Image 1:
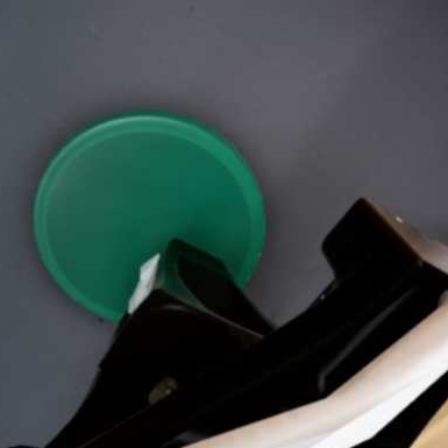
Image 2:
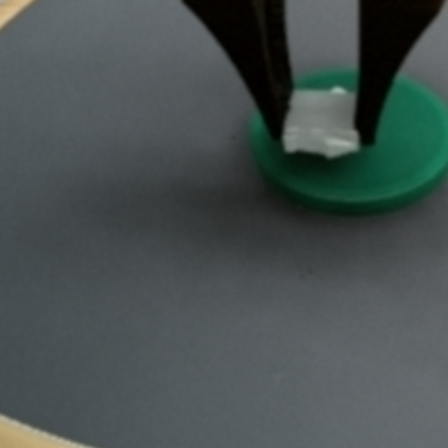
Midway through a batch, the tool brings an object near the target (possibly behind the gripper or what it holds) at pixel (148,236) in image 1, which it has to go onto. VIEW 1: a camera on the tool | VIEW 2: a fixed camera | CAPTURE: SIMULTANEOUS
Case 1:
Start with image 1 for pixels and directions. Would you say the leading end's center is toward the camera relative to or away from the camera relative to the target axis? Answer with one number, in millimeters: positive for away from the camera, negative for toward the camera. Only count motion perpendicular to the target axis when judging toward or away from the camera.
15.5
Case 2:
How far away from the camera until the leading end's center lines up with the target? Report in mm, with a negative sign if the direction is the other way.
-15.5
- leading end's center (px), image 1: [174, 288]
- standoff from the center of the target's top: 10.4 mm
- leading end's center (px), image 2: [325, 128]
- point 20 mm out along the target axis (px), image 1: [144, 262]
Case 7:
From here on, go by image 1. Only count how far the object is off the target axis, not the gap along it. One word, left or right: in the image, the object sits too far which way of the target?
right
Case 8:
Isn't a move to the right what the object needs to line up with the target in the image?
No
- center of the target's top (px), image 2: [352, 124]
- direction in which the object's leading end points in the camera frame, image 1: [-0.02, -0.55, 0.83]
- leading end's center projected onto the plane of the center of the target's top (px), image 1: [175, 274]
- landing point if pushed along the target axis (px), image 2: [326, 150]
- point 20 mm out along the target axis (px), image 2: [352, 83]
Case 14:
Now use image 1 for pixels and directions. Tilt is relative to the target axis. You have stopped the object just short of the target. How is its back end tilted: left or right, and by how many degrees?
Right, 3°
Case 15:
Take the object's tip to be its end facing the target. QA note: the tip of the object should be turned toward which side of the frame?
Right
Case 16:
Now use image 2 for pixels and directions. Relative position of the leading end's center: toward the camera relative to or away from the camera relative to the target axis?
toward
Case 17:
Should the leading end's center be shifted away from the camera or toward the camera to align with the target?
away
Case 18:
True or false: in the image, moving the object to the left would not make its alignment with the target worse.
False
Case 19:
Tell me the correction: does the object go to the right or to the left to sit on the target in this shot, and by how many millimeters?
To the right, 11.0 millimeters
